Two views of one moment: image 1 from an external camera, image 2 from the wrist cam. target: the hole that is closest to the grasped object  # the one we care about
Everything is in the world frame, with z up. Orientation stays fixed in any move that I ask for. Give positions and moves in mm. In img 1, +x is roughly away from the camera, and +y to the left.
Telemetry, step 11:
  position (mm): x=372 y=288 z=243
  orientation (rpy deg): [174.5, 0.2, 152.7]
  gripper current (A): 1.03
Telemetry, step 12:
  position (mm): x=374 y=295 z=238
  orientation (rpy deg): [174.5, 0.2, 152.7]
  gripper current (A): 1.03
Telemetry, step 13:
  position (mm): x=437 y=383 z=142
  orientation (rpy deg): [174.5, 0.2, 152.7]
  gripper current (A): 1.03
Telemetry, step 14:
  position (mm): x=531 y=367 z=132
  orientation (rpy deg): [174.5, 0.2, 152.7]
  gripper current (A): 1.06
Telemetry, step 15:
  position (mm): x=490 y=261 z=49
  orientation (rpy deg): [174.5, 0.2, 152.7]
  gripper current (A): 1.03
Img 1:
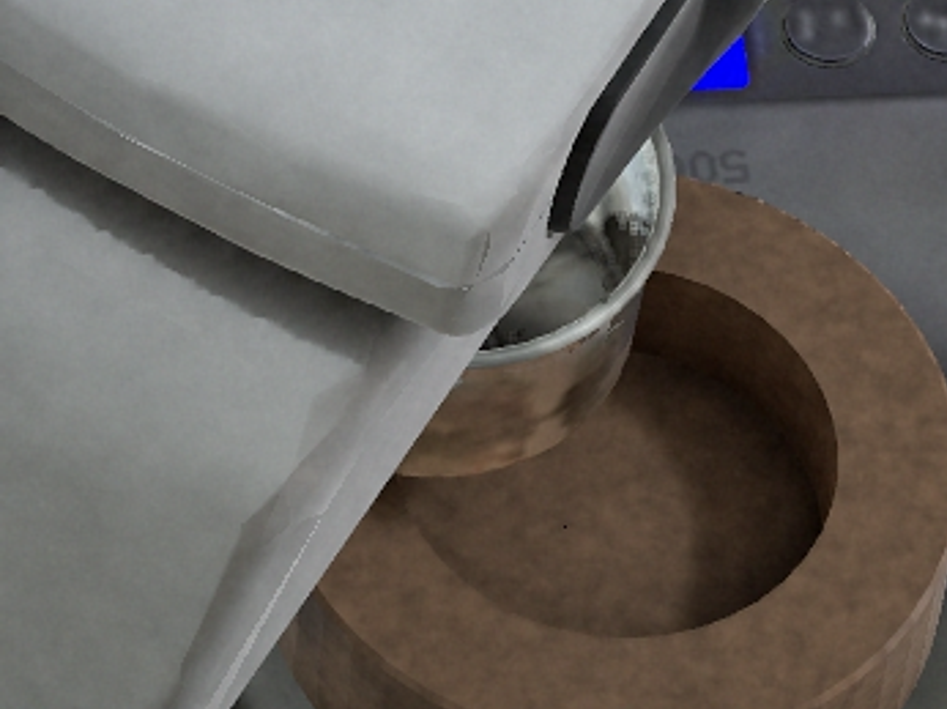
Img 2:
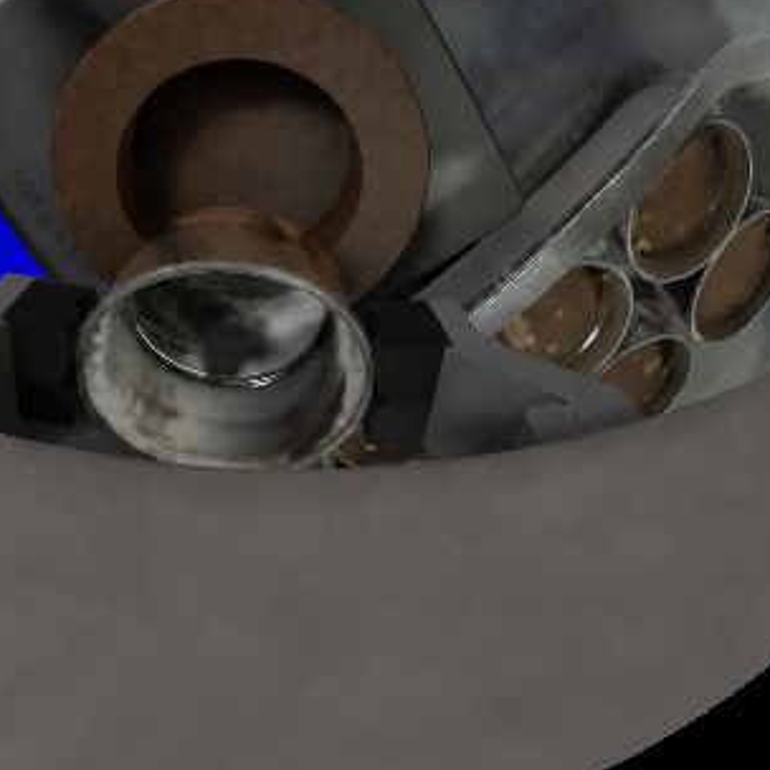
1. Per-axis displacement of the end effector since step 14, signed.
x=-41 y=-106 z=-83
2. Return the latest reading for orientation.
[174.5, 0.2, 152.7]
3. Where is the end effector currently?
x=490 y=261 z=49
